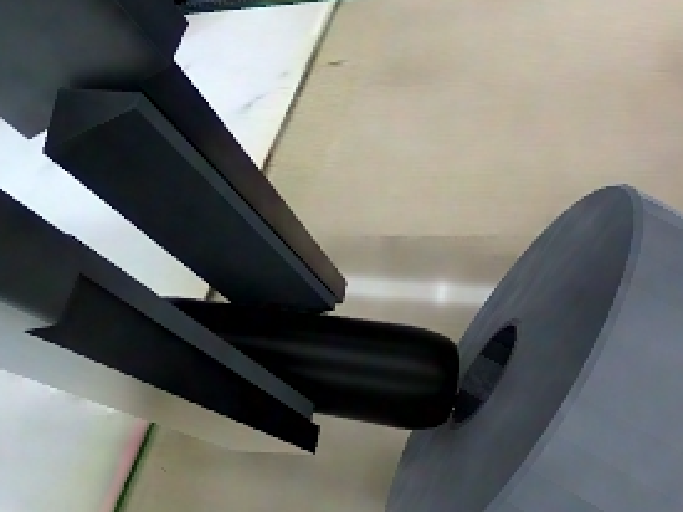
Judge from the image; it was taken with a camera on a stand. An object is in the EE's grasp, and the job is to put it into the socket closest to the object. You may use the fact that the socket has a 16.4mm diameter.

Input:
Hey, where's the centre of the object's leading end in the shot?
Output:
(453, 384)
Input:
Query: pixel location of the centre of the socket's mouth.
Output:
(482, 373)
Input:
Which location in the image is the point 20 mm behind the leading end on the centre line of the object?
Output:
(322, 363)
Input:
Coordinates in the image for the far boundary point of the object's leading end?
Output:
(448, 379)
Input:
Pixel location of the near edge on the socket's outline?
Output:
(497, 380)
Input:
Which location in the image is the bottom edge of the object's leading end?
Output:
(446, 428)
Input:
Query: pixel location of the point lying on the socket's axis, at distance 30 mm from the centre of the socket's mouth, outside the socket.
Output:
(305, 274)
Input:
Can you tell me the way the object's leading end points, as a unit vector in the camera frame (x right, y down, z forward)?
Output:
[0.98, 0.15, -0.14]
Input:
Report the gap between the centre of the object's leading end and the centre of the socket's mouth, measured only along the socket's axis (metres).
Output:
0.003
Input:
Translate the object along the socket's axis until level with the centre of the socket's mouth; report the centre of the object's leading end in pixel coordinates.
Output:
(469, 393)
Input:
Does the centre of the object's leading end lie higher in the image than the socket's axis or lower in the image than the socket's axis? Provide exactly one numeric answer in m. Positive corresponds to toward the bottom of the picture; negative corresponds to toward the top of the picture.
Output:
0.003
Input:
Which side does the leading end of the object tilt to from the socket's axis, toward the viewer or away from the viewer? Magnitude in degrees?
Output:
4 deg toward
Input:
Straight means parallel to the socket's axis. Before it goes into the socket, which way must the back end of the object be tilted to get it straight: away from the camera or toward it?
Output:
The back end must be tilted 4° toward the camera.
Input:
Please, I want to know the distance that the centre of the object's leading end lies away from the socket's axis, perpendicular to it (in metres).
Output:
0.004
